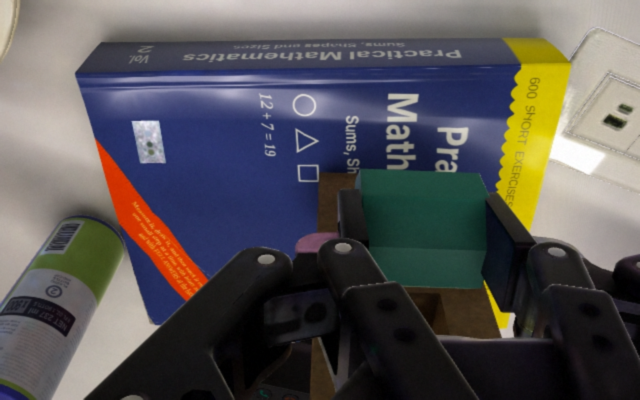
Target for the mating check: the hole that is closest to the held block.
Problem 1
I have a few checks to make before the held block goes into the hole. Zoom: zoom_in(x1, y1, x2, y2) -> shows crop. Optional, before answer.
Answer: zoom_in(240, 60, 580, 400)
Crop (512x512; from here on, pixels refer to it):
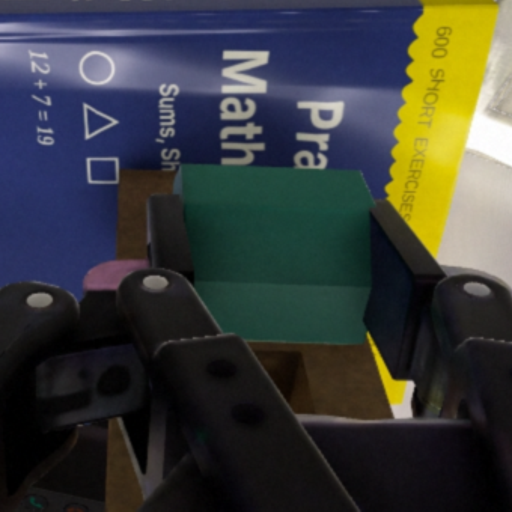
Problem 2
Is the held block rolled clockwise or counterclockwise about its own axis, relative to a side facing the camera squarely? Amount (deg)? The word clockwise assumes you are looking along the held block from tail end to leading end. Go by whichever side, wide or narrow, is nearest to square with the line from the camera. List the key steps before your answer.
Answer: Across its leading end, its midline runs from (169, 315) to (335, 321)
Square to the camera, that would run from (170, 301) to (337, 335)
So it's rolled about 14° counterclockwise
So: Counterclockwise, 14 degrees
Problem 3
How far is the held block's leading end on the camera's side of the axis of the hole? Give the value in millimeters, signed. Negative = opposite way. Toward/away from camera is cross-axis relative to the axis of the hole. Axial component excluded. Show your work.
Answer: Leading end at (252, 318), hole at (229, 408)
Gap along the axis ≈ 22.2 mm
Pushed straight in, it lands at (241, 381)
Its miss has a component of 28.2 px farther from the camera
Scale that way ≈ 3.03 px/mm
Offset = 28.2 / 3.03 = 9.3 mm
So: -9.3
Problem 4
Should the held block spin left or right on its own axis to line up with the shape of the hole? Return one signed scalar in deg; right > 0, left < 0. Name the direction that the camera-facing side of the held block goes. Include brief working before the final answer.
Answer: Across its leading end, its midline runs from (169, 315) to (335, 321)
Matched to the hole, that would run from (168, 314) to (335, 321)
So it's rolled about 1° right
So: -1
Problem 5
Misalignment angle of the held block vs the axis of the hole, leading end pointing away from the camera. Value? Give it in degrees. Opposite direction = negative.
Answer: -1
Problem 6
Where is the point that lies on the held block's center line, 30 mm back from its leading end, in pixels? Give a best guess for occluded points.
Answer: (271, 215)
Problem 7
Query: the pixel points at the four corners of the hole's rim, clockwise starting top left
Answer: (144, 346), (301, 351), (330, 480), (145, 474)
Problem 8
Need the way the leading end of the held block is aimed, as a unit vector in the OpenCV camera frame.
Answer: [-0.04, 0.82, 0.57]
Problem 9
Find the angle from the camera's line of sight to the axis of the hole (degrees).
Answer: 41 degrees
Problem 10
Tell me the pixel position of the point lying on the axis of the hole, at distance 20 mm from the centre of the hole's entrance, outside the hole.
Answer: (239, 351)
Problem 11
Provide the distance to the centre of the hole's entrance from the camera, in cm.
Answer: 20.1 cm
